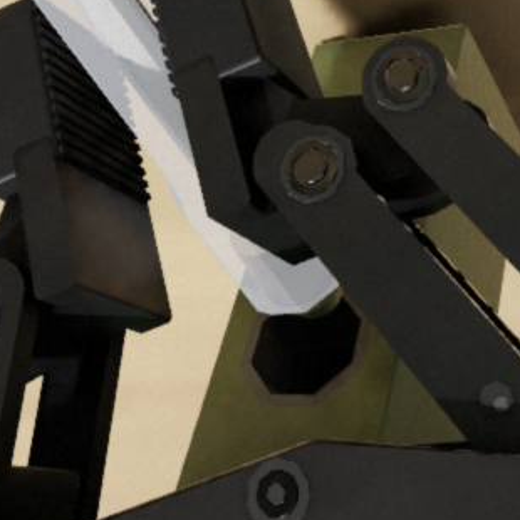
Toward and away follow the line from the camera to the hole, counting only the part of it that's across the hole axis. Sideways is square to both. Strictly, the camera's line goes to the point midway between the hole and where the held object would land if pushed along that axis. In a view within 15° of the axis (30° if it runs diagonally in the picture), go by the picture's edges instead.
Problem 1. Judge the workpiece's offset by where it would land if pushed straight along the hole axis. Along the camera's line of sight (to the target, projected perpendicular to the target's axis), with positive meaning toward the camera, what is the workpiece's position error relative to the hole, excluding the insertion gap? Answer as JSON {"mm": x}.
{"mm": 3.2}
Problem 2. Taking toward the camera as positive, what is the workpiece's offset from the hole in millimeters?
3.2 mm
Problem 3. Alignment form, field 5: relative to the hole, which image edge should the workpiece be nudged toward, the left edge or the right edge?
Left edge
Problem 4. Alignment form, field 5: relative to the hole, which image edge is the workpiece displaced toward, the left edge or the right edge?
Right edge
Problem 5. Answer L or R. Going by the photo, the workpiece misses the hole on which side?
R
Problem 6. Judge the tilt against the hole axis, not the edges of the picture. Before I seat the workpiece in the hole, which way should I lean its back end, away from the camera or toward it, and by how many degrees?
Toward the camera, by 6 degrees.
